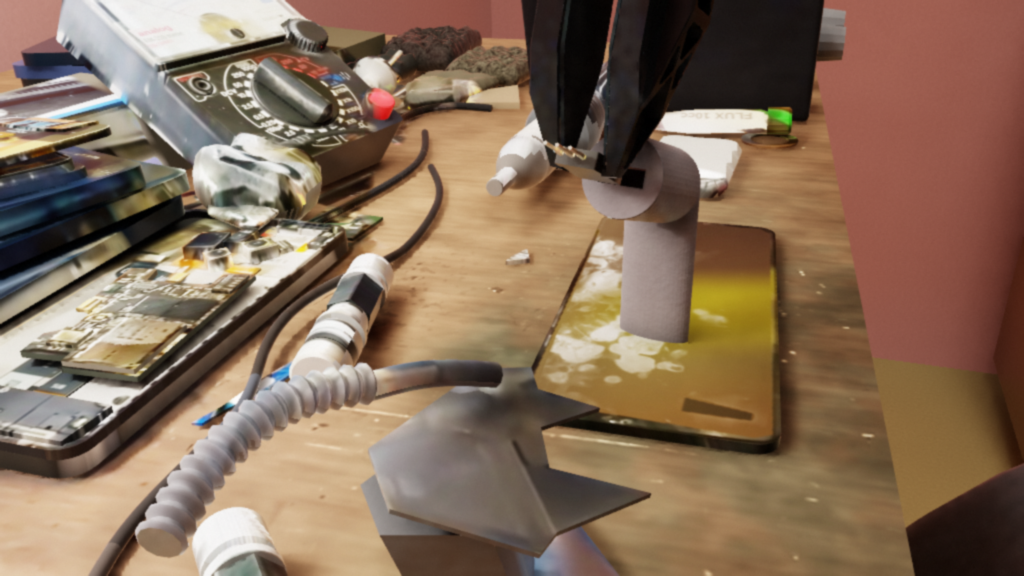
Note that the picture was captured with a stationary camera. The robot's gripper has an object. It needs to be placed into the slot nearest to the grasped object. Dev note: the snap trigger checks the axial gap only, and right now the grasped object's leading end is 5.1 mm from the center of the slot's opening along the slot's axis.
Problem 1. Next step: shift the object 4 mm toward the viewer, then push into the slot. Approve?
Not yet. Swing the object's back end 9° toward the bottom of the picture, pivoting on its leading end. Then make that move, and slide it straight in.
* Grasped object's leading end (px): (601, 173)
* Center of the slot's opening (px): (621, 175)
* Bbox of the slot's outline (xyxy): [597, 162, 645, 188]
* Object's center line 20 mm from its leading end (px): (574, 155)
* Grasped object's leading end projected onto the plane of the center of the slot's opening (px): (608, 174)
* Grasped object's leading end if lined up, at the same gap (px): (614, 174)
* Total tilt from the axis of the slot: 9°
